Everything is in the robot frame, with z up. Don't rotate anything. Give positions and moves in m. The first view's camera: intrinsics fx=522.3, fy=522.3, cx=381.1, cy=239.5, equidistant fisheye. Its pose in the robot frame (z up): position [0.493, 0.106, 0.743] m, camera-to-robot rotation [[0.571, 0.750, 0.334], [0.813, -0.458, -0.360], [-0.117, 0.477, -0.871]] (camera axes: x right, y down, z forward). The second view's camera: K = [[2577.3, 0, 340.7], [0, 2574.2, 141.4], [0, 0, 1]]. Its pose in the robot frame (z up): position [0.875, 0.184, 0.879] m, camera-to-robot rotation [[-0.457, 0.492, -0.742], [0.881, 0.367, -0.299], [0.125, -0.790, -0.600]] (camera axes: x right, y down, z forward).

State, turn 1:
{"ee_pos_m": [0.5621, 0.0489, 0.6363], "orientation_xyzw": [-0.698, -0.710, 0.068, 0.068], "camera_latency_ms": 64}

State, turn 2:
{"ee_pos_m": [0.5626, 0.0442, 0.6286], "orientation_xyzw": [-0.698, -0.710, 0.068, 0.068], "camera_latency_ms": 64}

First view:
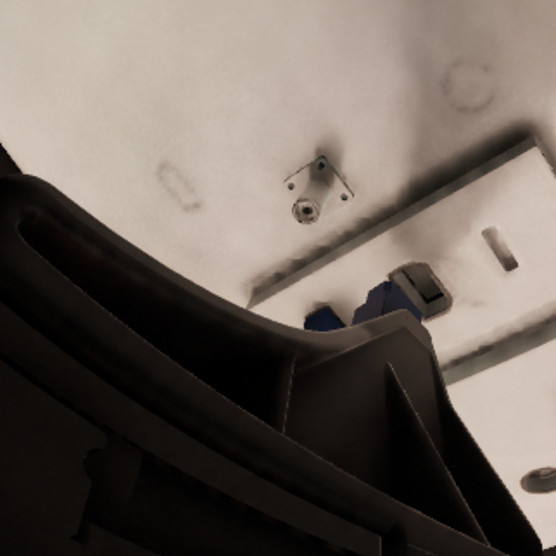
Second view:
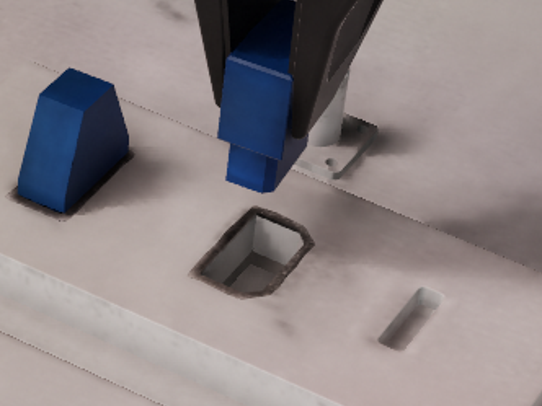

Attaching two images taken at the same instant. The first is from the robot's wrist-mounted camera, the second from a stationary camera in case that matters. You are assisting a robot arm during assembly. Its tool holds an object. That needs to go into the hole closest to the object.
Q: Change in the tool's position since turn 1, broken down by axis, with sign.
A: [0.0005, -0.0047, -0.0077]
